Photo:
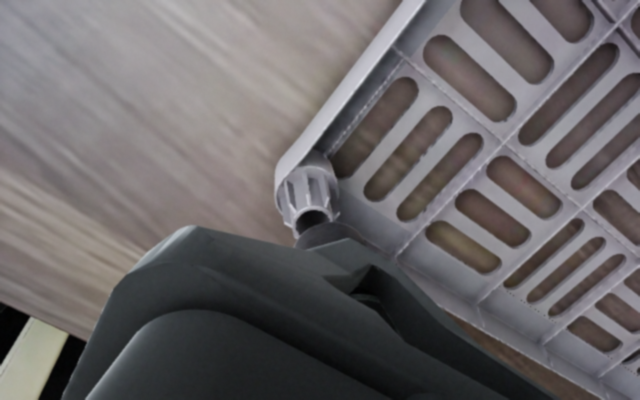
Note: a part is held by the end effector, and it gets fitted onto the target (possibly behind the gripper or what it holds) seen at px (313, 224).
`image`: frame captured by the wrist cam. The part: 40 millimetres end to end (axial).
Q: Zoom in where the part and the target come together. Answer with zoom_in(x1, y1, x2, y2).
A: zoom_in(270, 180, 400, 310)
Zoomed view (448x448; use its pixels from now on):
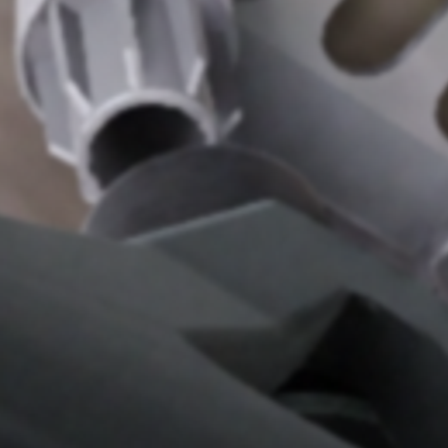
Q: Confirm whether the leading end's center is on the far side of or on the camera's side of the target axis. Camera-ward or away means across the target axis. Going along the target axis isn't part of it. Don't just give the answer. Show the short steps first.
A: Leading end at (202, 250), target at (150, 154)
Gap along the axis ≈ 15.0 mm
Pushed straight on, it lands at (180, 159)
Its miss has a component of 11.1 px away from the camera
Scale that way ≈ 8.65 px/mm
Offset = 11.1 / 8.65 = 1.3 mm
Answer: Far side
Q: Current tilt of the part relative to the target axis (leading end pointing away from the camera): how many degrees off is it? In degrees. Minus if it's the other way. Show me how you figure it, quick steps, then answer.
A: If it were straight, the part would be seen about 37° from end-on
It's seen about 32° from end-on
Its back end leans 37 - 32 = 5° towards the camera, so its leading end points away from the camera
Answer: 5
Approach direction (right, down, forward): [-0.13, -0.49, 0.86]
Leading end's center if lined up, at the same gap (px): (169, 246)
